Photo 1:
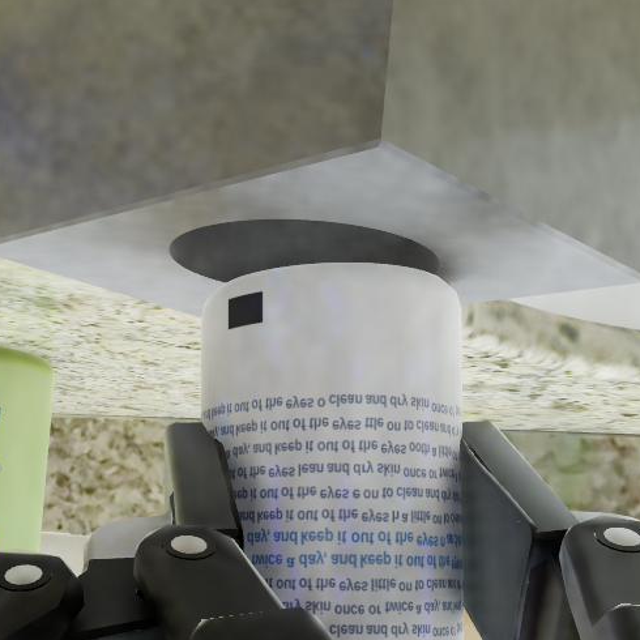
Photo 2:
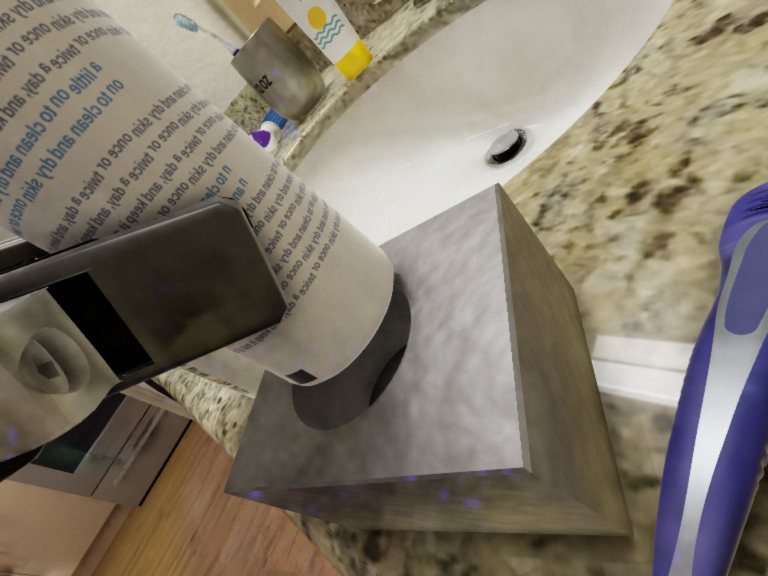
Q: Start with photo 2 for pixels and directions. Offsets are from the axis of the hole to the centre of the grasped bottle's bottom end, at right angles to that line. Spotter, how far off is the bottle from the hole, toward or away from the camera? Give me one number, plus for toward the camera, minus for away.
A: -3.9 mm

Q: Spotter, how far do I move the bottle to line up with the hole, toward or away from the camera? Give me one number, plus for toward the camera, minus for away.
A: +3.9 mm

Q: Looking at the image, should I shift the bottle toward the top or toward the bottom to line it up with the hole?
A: Shift it toward the bottom of the image.

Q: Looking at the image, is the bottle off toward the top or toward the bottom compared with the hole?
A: It's off toward the top of the image.

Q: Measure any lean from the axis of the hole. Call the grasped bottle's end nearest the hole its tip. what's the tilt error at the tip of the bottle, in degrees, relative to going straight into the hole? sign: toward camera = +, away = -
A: +5.2°
